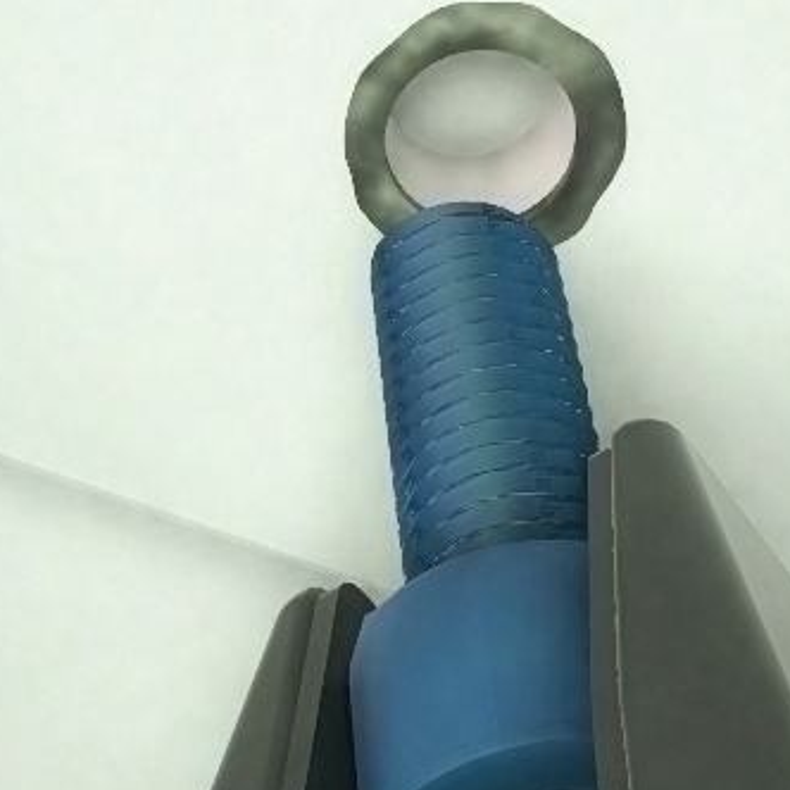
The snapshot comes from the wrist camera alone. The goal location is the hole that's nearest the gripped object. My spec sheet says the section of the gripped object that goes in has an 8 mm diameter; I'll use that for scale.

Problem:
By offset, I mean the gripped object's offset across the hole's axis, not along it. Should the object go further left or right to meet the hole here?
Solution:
right
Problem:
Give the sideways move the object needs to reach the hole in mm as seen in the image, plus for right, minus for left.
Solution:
+1.8 mm
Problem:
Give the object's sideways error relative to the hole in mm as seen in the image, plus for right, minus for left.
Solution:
-1.8 mm
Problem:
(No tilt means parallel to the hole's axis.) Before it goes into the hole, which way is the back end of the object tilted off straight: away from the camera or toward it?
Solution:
The back end is tilted 18° away from the camera.
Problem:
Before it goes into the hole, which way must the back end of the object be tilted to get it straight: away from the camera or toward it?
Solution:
The back end must be tilted 18° toward the camera.
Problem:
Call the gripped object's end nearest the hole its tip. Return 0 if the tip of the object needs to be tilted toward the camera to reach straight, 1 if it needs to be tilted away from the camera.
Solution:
1
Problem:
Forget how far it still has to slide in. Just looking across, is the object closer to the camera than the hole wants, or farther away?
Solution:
farther away
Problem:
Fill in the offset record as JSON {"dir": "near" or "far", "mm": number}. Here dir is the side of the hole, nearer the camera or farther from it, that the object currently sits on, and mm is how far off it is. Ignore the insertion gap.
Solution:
{"dir": "far", "mm": 2.7}
